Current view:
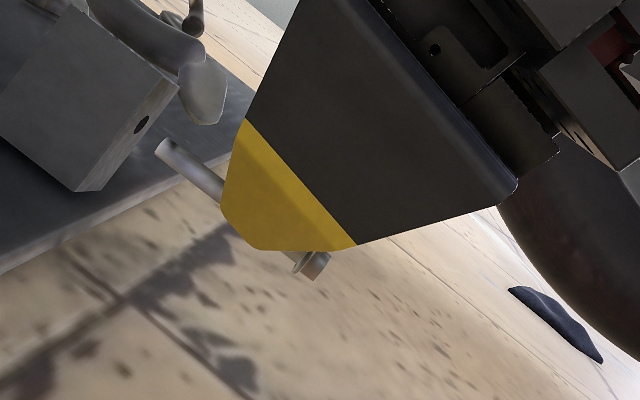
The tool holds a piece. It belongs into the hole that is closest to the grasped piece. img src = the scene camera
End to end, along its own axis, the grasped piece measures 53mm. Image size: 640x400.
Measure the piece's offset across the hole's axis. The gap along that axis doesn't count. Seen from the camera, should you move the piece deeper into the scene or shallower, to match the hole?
Deeper
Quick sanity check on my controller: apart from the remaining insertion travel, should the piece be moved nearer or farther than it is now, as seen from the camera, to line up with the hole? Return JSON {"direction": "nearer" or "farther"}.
{"direction": "farther"}
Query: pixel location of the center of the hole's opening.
(141, 124)
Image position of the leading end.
(161, 145)
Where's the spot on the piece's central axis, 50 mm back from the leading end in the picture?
(313, 262)
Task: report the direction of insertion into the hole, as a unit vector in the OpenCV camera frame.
[-0.79, -0.62, -0.02]
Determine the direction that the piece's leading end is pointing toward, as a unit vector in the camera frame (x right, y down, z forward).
[-0.79, -0.61, -0.04]
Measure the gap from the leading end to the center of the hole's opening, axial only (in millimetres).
9 mm
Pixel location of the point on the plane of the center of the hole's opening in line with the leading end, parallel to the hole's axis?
(133, 123)
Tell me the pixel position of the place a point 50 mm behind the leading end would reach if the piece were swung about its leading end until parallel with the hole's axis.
(312, 263)
